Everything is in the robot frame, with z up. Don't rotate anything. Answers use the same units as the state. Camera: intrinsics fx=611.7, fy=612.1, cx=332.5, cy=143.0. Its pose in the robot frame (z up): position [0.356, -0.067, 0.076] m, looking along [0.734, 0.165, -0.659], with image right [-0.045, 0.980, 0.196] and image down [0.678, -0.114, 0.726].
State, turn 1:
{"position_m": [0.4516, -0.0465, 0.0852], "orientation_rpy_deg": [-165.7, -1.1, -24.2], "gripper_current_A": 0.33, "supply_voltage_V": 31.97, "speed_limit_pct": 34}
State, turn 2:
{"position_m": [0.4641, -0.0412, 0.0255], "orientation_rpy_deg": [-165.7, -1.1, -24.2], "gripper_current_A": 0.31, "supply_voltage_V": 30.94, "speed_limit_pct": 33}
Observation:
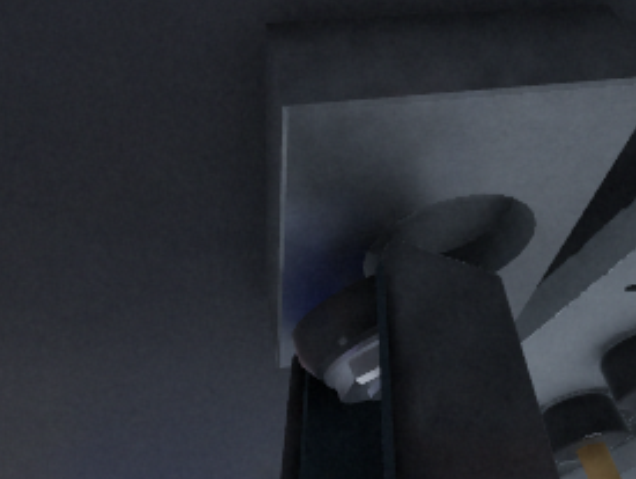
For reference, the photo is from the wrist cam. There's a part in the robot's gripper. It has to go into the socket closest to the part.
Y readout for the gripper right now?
-0.0412
